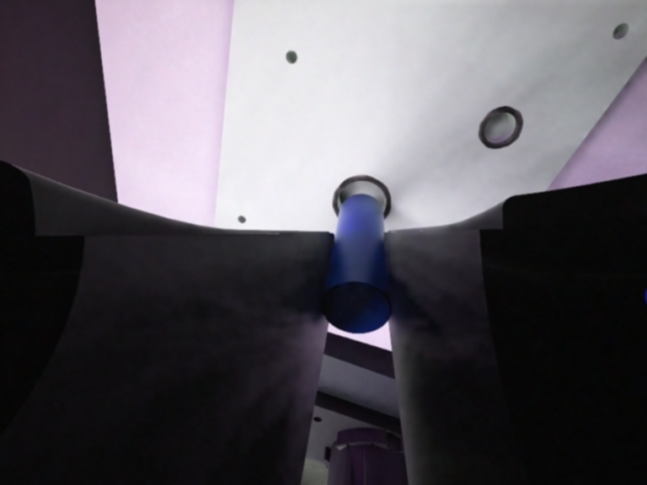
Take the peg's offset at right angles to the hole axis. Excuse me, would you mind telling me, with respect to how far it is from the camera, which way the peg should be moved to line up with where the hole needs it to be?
Nearer the camera
